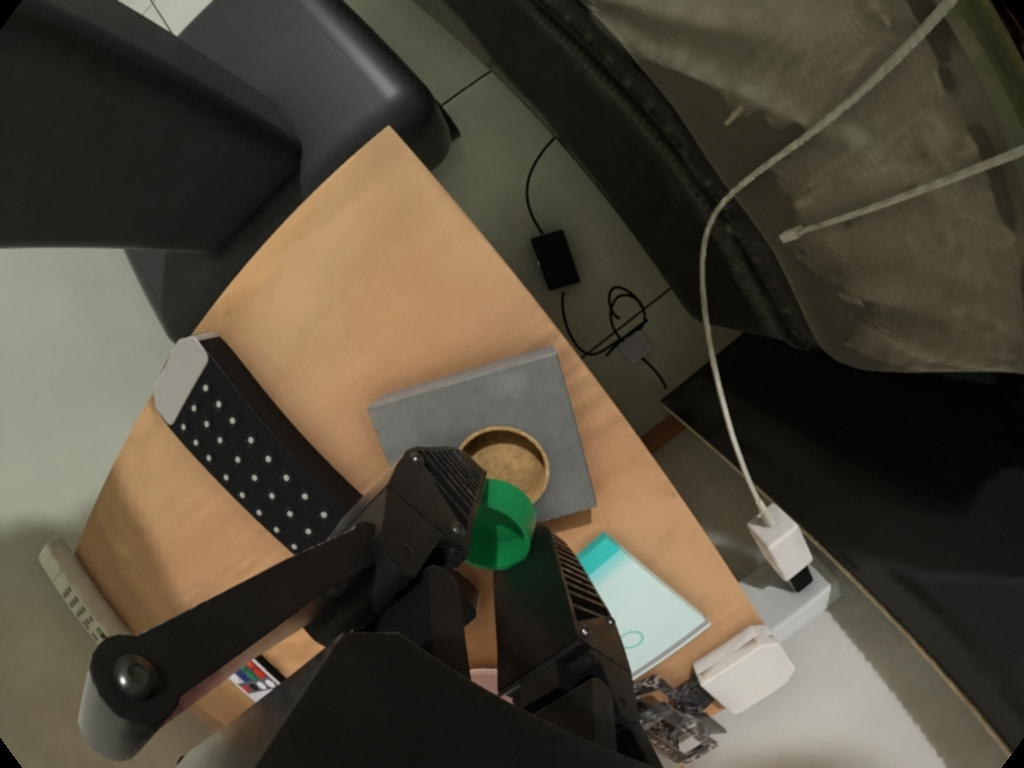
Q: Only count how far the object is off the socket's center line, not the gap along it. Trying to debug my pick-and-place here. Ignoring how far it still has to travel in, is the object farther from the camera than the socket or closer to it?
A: Farther

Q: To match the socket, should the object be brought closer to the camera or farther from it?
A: Closer

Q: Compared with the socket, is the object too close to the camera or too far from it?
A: Too far

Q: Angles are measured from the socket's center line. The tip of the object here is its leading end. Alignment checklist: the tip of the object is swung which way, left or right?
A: right

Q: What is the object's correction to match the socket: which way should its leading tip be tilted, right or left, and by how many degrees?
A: Left, 8 degrees

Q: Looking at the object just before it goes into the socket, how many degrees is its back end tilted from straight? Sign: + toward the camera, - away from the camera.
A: -11°

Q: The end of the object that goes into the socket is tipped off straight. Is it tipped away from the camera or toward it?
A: toward
